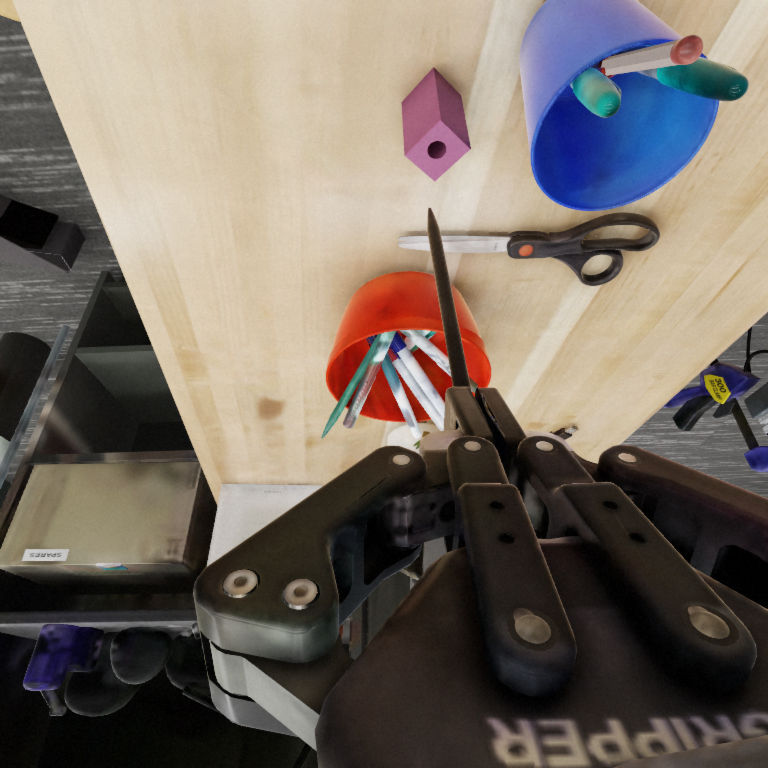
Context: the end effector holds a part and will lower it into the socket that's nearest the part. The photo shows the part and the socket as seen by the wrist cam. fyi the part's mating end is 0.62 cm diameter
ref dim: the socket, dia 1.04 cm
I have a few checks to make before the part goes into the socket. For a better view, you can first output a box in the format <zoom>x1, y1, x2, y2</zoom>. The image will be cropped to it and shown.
<zoom>350, 110, 510, 270</zoom>
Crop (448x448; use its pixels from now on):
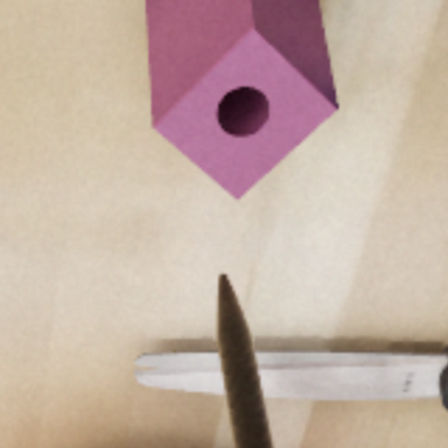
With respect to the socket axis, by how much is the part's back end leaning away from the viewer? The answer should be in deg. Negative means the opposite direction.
-7
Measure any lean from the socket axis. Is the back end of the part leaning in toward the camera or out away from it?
toward
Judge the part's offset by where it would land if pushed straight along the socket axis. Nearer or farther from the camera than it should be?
farther
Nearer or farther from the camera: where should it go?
nearer
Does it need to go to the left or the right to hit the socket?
right
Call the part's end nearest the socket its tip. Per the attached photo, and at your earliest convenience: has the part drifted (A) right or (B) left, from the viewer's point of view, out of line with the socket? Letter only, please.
B
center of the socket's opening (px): x=243, y=112
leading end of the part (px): x=223, y=276
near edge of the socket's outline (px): x=240, y=87
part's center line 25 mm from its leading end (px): x=236, y=352
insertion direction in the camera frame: [-0.01, -0.83, 0.56]
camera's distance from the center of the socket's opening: 30.9 cm
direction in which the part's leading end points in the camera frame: [-0.03, -0.75, 0.66]
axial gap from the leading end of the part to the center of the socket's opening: 43 mm
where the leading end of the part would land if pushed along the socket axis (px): x=210, y=141
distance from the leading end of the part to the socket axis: 9 mm
